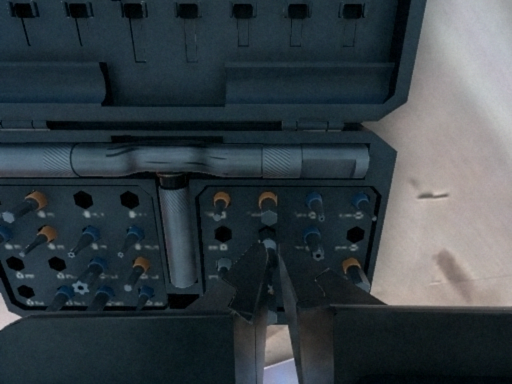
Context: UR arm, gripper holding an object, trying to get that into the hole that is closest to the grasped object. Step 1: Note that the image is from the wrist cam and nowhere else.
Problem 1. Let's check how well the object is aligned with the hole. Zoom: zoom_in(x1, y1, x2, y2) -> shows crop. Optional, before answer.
zoom_in(230, 210, 330, 310)
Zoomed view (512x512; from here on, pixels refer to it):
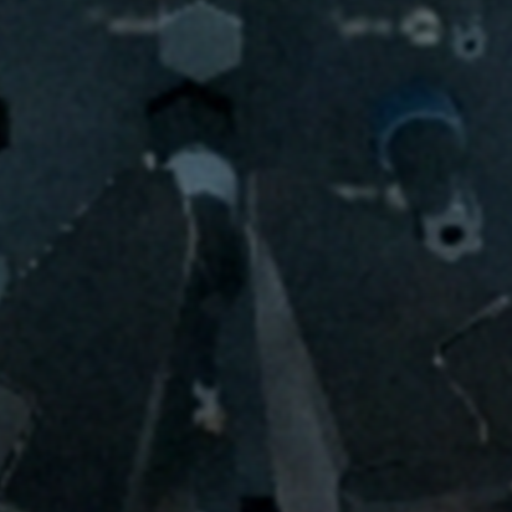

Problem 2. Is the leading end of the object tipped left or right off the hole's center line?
left

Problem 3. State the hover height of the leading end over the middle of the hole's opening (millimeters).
0.6

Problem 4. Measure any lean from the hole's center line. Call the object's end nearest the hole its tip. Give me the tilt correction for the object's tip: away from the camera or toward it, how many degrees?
Toward the camera, 6.8°

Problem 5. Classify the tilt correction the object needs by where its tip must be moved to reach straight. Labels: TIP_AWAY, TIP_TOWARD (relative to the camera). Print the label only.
TIP_TOWARD

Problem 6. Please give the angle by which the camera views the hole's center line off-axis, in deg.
31.0

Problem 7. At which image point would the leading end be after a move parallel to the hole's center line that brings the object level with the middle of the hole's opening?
x=186, y=131

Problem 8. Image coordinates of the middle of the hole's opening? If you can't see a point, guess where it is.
x=190, y=125

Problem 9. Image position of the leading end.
x=186, y=135

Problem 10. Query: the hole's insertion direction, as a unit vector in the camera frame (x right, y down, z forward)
[0.00, -0.39, 0.92]

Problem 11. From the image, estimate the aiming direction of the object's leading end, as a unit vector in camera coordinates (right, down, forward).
[-0.03, -0.27, 0.96]
